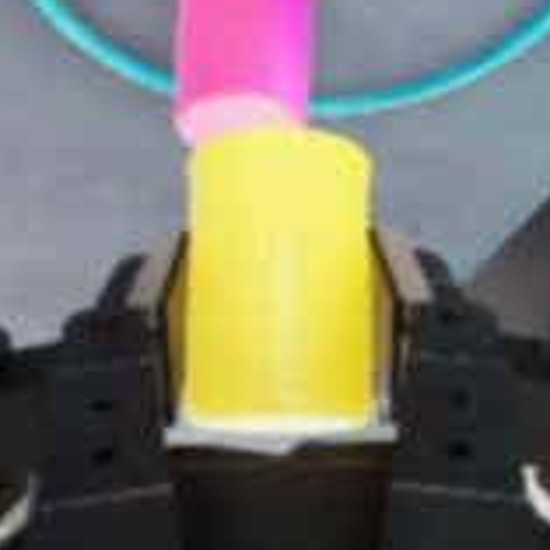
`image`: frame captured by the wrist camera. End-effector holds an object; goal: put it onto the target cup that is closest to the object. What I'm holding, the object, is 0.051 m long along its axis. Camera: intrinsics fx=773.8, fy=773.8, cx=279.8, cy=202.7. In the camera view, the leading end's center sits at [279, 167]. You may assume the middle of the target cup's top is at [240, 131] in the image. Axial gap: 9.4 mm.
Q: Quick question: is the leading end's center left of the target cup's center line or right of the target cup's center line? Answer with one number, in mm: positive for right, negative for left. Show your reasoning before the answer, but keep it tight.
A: Leading end at [279, 167], target cup at [240, 131]
Gap along the axis ≈ 9.4 mm
Pushed straight on, it lands at [279, 128]
Its miss has a component of 38.7 px right
Scale that way ≈ 4.71 px/mm
Offset = 38.7 / 4.71 = 8.2 mm
Answer: 8.2
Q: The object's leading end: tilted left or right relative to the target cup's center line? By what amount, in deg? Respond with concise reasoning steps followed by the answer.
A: Leading end at [279, 167]
50 mm back along its center line: [277, 418]
If it were straight, that would be at [276, 415]
The difference has a component of 2.5 px right
At about 5.53 px/mm, that's 2.5 / 5.53 = 0.5 mm
Its tail end leans asin(0.5 / 50) = 1° that way, so its leading end points left
Answer: Left, 1 degree
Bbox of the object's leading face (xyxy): [189, 126, 369, 200]
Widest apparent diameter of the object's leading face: 181 px
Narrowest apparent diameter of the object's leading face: 74 px
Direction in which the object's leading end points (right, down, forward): [0.00, -0.93, 0.36]
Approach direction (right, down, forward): [0.01, -0.91, 0.42]
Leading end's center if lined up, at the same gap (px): [239, 170]
